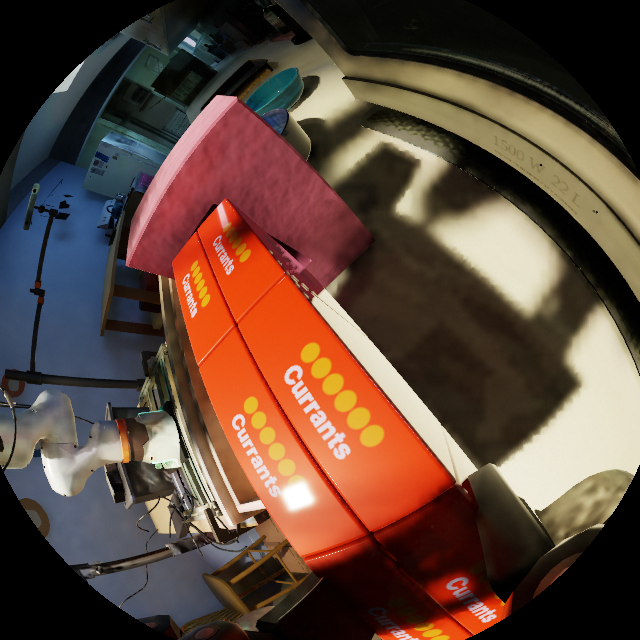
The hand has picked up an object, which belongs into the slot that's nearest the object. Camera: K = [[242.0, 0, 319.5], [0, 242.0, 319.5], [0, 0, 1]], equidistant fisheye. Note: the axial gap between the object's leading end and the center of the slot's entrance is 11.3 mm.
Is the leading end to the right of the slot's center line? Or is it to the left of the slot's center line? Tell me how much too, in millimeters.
0.5 mm left
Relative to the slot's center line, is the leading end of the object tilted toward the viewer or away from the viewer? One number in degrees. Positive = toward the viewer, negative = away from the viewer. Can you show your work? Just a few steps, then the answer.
Leading end at (253, 268)
50 mm back along its center line: (303, 342)
If it were straight, that would be at (298, 350)
The difference has a component of 3.7 px toward the viewer
At about 1.03 px/mm, that's 3.7 / 1.03 = 3.6 mm
Its back end leans asin(3.6 / 50) = 4° that way, so its leading end points away from the viewer
So: -4
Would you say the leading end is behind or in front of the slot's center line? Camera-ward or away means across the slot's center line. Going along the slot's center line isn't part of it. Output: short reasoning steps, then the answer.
Leading end at (253, 268), slot at (250, 261)
Gap along the axis ≈ 11.3 mm
Pushed straight in, it lands at (246, 255)
Its miss has a component of 7.1 px toward the viewer
Scale that way ≈ 1.35 px/mm
Offset = 7.1 / 1.35 = 5.3 mm
So: In front
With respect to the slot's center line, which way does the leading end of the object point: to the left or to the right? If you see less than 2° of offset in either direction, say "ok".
Left
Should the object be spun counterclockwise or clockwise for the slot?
Counterclockwise
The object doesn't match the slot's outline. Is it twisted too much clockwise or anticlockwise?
clockwise
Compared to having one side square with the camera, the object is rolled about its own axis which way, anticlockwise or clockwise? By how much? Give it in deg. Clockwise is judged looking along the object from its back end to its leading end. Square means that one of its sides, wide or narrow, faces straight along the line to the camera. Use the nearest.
17° anticlockwise
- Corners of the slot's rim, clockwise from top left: (213, 202), (312, 260), (275, 299), (172, 266)
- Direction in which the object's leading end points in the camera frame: [-0.54, -0.68, 0.49]
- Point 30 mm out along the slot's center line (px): (271, 300)
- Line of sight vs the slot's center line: 43°
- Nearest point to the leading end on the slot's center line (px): (257, 274)
